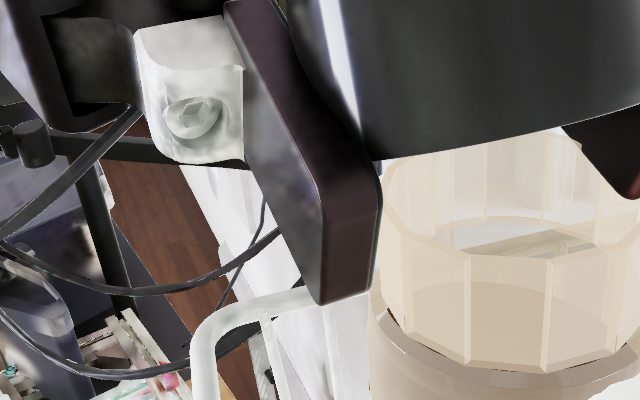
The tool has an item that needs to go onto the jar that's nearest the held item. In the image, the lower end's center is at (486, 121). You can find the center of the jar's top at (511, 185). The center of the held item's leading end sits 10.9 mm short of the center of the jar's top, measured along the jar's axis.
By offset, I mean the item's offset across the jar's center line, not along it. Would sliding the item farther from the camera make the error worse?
No
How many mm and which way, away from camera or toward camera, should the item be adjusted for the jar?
2.9 mm away from the camera.
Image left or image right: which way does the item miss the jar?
Image left
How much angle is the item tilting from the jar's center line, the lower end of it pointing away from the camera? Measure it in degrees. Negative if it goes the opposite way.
-19
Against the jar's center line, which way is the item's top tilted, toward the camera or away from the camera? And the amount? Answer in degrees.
19° away
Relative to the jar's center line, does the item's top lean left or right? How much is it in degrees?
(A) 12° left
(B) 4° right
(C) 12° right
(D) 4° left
A
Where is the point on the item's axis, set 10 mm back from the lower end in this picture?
(471, 44)
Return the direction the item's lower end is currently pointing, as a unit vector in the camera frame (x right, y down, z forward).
[0.23, 0.96, 0.15]
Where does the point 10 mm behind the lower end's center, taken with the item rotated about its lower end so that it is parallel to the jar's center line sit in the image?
(486, 46)
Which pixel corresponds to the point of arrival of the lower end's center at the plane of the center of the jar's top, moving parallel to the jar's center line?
(485, 195)
